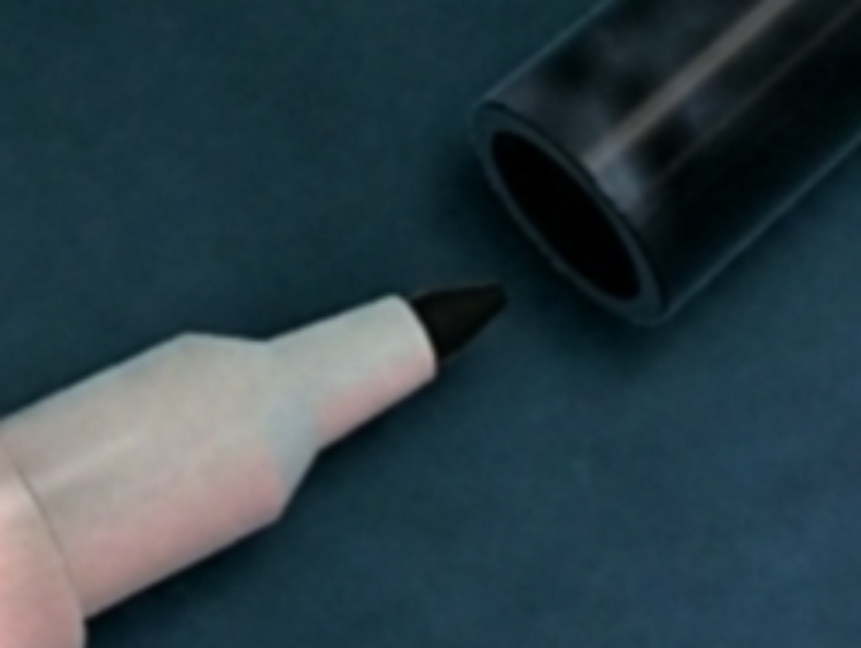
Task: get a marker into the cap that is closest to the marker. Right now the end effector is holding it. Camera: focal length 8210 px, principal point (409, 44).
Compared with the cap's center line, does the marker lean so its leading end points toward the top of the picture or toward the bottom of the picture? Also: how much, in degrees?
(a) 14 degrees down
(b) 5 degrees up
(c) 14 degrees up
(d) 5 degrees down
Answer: a

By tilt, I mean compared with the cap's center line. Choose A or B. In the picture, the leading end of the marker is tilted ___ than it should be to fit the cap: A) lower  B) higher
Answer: A

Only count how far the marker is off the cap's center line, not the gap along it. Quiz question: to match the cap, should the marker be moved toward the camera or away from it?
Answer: Toward it

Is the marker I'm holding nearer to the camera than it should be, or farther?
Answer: It's farther than it should be.

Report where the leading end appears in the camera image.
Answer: (500, 293)

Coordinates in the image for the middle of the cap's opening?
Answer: (565, 215)

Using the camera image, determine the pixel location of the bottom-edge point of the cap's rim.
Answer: (636, 299)

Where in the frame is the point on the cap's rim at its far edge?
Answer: (541, 236)

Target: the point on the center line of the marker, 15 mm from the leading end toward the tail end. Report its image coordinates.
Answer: (274, 404)

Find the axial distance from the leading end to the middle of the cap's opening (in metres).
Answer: 0.005

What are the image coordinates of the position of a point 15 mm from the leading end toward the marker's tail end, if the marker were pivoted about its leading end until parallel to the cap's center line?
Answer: (307, 459)

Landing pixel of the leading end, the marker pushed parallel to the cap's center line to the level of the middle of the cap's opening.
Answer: (568, 235)

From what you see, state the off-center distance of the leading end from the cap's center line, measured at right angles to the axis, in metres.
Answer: 0.002
